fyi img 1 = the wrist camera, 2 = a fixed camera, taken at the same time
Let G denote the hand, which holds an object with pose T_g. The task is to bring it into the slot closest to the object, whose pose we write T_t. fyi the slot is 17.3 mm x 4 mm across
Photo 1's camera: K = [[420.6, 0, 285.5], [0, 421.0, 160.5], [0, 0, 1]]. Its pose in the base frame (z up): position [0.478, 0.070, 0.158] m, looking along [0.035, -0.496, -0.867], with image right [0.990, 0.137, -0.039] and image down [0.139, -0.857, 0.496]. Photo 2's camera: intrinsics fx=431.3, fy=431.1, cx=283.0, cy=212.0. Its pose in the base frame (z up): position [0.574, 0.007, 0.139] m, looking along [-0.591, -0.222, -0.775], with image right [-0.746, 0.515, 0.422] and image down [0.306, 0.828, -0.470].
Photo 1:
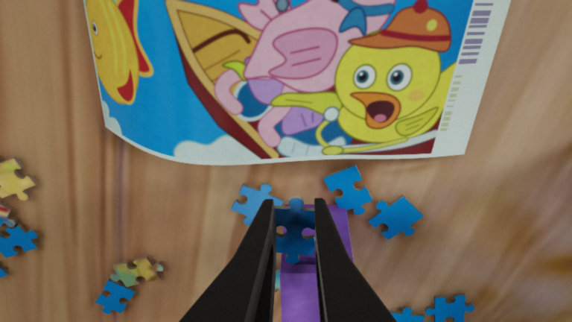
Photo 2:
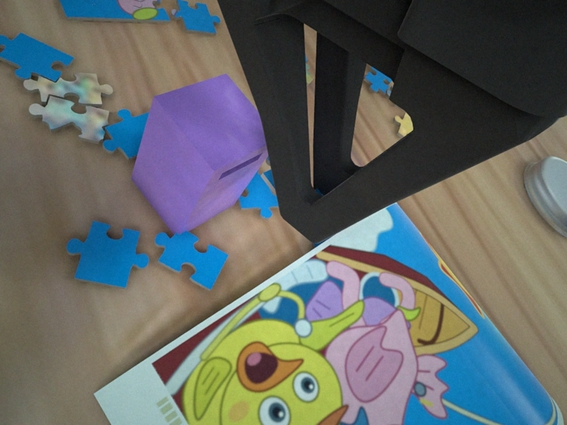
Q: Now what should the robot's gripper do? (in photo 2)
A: Swing the object's tail end 2° right and 3° farther from the camera, pivoting on its leading end. Move the object 9.2 mm left and 4.0 mm closer to the camera. Then guide it straight in.
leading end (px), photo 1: (292, 262)
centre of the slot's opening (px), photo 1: (317, 260)
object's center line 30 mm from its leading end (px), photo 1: (296, 196)
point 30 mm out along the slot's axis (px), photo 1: (318, 196)
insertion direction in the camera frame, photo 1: [0.02, 0.87, 0.50]
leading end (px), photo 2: (269, 154)
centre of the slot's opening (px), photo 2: (241, 166)
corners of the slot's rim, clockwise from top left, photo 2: (222, 173), (262, 152), (258, 159), (218, 180)
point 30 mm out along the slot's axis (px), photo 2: (302, 241)
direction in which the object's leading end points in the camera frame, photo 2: [-0.59, -0.79, 0.17]
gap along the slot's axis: 2.0 mm
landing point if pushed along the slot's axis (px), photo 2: (265, 149)
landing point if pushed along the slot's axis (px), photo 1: (292, 266)
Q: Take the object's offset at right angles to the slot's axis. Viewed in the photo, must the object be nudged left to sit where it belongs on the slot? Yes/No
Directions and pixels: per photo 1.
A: No
